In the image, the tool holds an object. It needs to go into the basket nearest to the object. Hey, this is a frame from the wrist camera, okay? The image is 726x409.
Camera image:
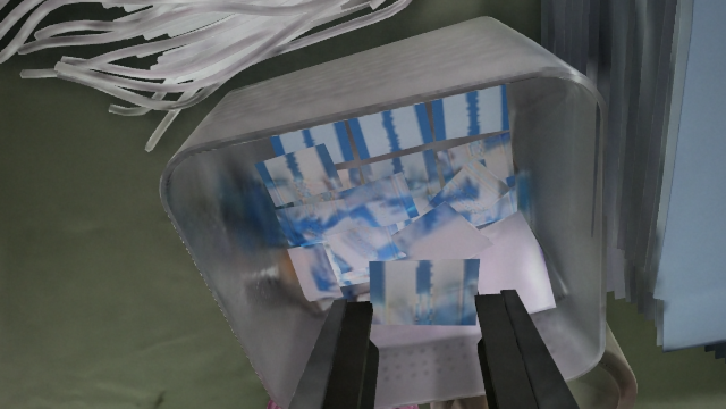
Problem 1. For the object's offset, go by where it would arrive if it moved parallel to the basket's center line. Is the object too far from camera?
No

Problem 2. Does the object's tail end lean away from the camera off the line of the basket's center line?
no

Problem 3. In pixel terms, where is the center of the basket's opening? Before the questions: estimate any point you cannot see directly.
(406, 285)

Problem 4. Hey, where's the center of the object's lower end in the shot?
(422, 288)

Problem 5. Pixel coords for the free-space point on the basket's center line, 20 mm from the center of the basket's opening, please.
(410, 330)

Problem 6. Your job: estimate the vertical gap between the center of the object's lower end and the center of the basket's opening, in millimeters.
20.7 mm

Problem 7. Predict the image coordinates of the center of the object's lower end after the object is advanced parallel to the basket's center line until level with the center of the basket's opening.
(417, 243)
